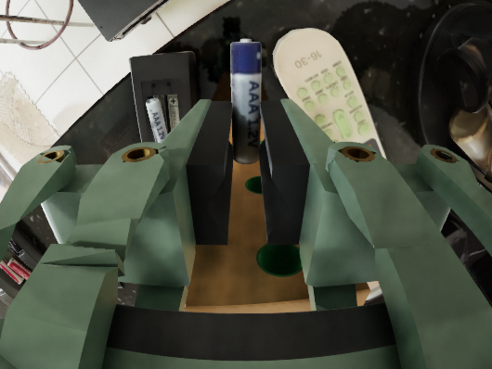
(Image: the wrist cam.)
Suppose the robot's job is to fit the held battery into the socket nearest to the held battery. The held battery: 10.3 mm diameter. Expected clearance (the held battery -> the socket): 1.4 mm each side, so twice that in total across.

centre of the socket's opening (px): x=262, y=184
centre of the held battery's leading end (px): x=246, y=159
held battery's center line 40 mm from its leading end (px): x=246, y=52
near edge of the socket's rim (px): x=262, y=193
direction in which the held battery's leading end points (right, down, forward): [0.01, 0.87, 0.49]
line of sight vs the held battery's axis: 63.4°
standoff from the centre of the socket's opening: 12.6 mm
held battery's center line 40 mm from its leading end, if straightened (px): x=246, y=52
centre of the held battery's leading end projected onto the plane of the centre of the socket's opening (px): x=246, y=187
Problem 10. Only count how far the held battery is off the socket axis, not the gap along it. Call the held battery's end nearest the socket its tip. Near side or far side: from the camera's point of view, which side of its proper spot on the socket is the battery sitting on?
Near side
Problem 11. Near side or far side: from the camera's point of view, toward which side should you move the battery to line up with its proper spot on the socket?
Far side
